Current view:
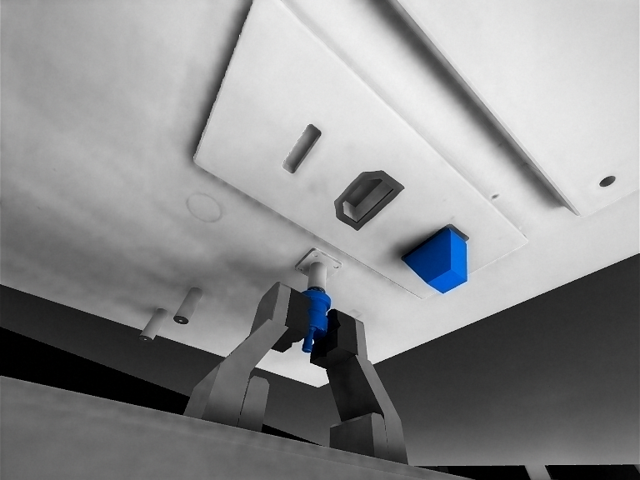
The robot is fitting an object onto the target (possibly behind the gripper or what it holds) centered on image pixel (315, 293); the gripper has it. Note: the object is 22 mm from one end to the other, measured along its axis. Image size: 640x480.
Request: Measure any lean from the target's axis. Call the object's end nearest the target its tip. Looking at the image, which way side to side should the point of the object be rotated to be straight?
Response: Left
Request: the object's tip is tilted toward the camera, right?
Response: yes
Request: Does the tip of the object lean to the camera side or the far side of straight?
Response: It leans to the camera side, by 5°.
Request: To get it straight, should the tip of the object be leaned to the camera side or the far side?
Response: Lean it 5° to the far side.
